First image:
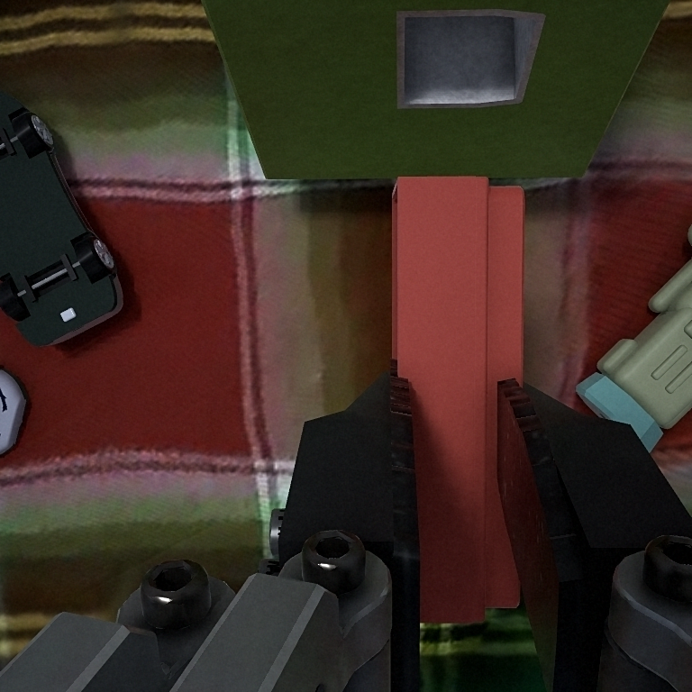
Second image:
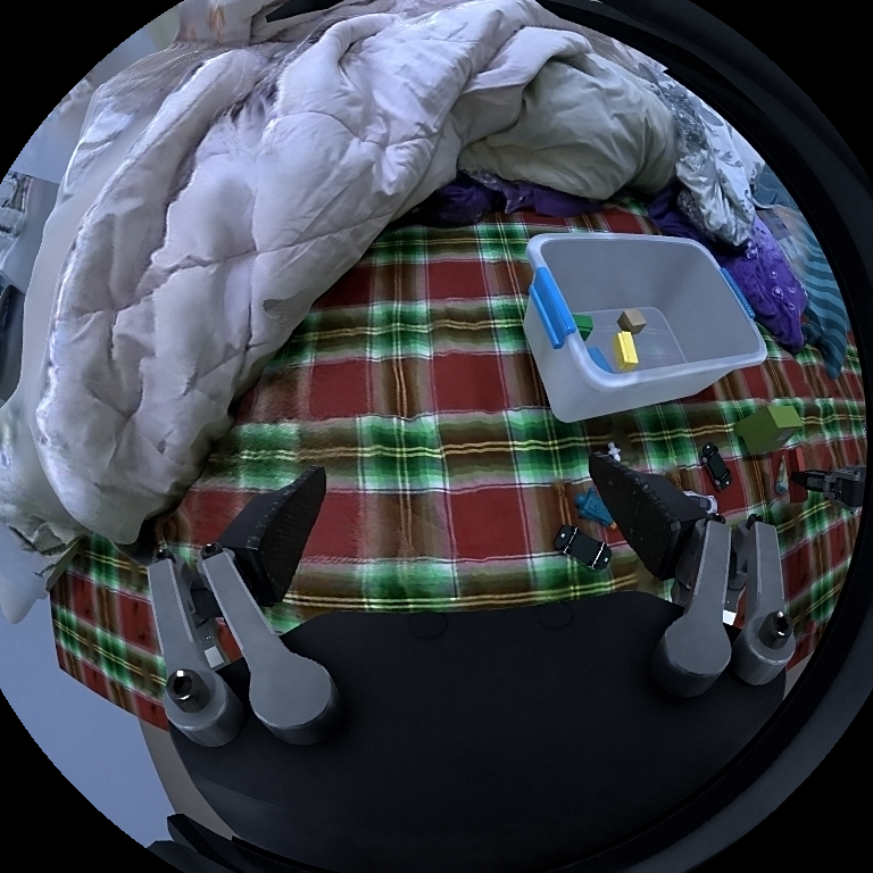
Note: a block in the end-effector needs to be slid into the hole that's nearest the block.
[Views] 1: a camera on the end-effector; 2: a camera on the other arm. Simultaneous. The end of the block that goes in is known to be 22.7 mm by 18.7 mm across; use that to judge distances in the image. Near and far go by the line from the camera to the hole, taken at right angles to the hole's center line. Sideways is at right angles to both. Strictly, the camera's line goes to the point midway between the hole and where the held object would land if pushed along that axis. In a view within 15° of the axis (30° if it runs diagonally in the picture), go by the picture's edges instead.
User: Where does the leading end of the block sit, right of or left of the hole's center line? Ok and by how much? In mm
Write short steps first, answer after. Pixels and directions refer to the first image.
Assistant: Leading end at (453, 186), hole at (464, 63)
Gap along the axis ≈ 23.2 mm
Pushed straight in, it lands at (452, 58)
Its miss has a component of 12.2 px left
Scale that way ≈ 6.05 px/mm
Offset = 12.2 / 6.05 = 2.0 mm
Answer: 2.0 mm left
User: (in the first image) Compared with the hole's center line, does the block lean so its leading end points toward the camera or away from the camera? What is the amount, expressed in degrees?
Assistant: 19° toward
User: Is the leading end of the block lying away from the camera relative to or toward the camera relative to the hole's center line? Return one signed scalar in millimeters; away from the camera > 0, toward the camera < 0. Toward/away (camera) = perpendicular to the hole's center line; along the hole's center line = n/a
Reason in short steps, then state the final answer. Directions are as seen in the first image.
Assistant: The first image: leading end at (453, 186), hole at (464, 63)
The second image: leading end at (792, 449), hole at (785, 434)
Let g be the gap along the axis, d the offset away from the first image's camera, and s the offset to the right in the first image
s ≈ -2.0 mm
In the first image it looks 18.2 mm out along the axis: 0.83 g + 0.56 d = 18.2
In the second image it looks -0.2 mm across the axis (down is positive): 0.82 d - 0.57 s = -0.2
Solving: g = 23.0 mm, d = -1.6 mm
Answer: -1.6
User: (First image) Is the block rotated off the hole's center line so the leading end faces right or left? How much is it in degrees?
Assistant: 1° right
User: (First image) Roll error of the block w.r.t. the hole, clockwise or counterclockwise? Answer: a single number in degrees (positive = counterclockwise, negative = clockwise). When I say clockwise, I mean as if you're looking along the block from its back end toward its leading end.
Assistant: -3
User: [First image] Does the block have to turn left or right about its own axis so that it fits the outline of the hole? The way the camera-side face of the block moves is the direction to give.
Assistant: left
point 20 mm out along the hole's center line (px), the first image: (465, 172)
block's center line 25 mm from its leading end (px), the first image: (452, 342)
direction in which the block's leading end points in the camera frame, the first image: [0.00, -1.00, -0.08]
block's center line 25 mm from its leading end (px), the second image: (796, 469)
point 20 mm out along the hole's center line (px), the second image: (791, 447)
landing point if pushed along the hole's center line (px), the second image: (785, 434)
